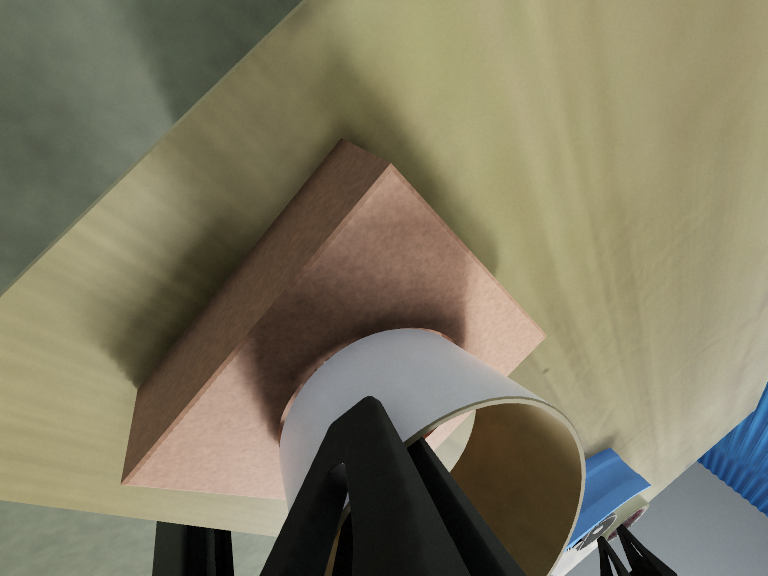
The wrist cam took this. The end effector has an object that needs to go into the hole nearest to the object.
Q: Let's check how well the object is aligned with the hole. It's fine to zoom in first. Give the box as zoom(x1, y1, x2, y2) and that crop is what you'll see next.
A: zoom(200, 176, 600, 576)
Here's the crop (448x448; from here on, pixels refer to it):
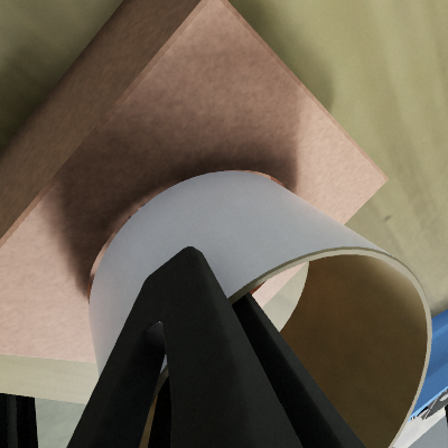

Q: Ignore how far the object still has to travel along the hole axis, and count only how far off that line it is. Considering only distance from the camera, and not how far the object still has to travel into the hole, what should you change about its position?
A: Move it farther from the camera

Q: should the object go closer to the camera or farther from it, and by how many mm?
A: farther from the camera, 4 mm

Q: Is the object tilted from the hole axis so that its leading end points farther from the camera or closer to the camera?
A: farther

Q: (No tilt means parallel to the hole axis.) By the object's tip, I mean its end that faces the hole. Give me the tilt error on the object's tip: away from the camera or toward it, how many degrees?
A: Away from the camera, 17°
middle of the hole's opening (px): [202, 262]
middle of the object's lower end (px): [213, 286]
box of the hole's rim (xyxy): [87, 170, 296, 338]
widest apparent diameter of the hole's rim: 231 px
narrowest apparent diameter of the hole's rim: 136 px
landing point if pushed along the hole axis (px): [198, 257]
